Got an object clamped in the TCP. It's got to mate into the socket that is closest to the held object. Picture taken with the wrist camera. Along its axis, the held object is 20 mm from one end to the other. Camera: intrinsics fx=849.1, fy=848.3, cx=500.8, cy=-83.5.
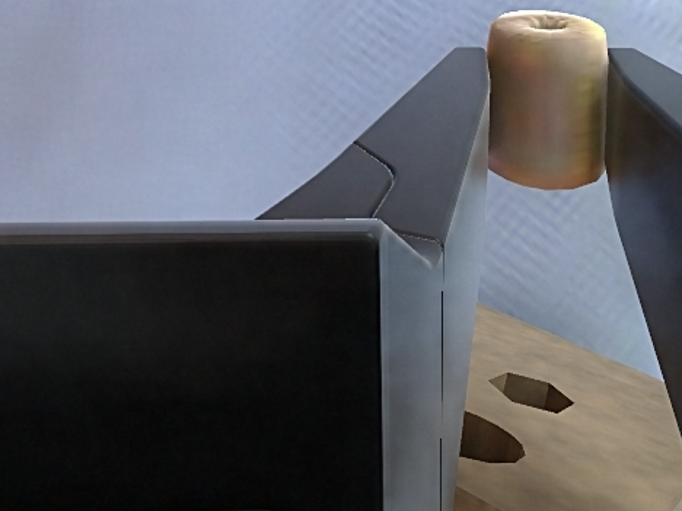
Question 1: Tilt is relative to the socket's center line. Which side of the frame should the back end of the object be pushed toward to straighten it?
Right
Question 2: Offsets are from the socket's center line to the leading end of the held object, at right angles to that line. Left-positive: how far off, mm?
-2.5 mm
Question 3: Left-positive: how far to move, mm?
2.5 mm
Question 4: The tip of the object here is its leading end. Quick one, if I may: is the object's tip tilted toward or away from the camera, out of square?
Away
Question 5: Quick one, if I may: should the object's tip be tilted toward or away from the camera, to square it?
Toward
